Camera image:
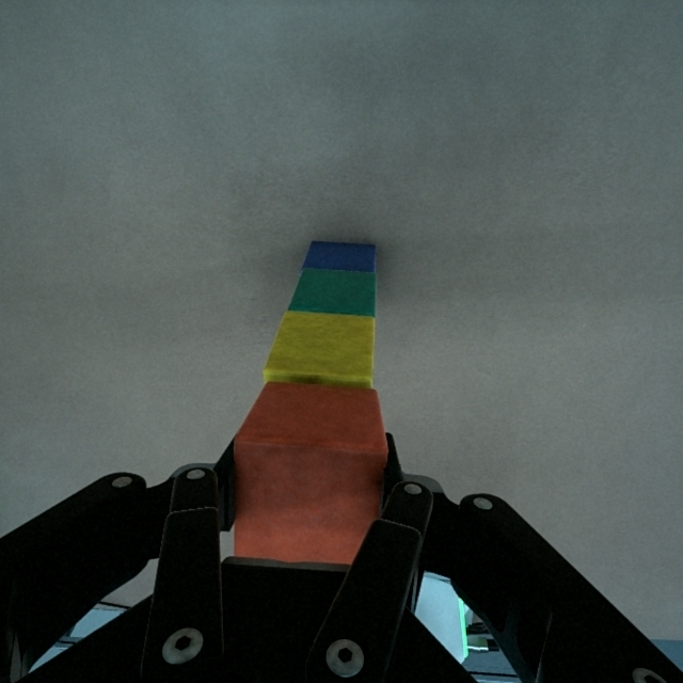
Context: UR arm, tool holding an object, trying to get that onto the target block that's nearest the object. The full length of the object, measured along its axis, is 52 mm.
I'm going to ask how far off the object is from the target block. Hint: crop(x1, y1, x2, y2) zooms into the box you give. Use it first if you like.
crop(160, 320, 440, 600)
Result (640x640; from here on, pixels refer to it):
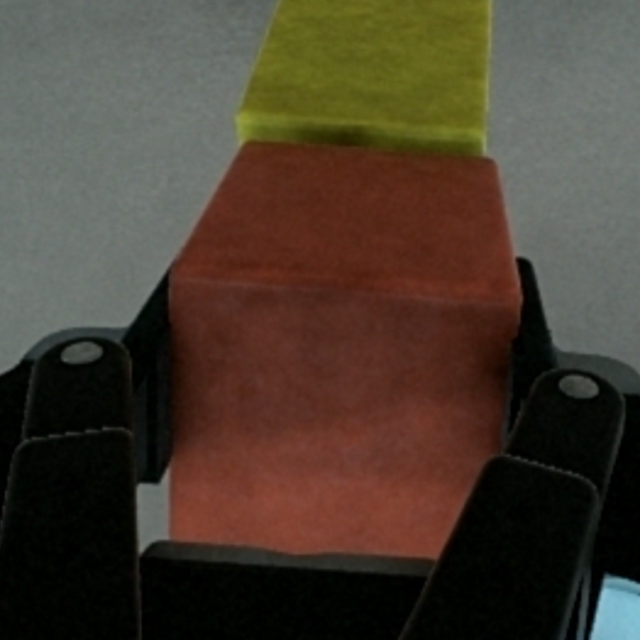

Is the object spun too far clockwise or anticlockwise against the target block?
clockwise

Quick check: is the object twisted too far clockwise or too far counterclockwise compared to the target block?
clockwise

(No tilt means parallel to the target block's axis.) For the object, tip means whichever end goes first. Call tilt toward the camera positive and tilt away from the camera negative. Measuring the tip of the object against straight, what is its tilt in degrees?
-24°

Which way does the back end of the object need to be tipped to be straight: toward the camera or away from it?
The back end needs to be tipped away from the camera.

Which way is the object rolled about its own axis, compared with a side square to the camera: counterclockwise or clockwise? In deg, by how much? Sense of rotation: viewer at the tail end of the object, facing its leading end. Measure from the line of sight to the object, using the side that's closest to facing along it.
Counterclockwise, 5 degrees

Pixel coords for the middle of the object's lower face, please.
[362, 262]

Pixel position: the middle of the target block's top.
[359, 210]

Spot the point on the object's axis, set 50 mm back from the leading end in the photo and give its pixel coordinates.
[337, 426]

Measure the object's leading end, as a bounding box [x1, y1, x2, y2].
[237, 136, 497, 380]

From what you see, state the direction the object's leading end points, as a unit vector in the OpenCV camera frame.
[0.02, -0.25, 0.97]

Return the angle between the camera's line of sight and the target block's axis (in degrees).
49 degrees

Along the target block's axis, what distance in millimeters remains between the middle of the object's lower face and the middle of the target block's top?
13.3 mm

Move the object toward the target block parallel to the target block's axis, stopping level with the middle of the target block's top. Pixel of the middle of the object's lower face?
[371, 213]

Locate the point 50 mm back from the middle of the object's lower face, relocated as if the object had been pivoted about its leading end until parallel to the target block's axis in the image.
[318, 515]
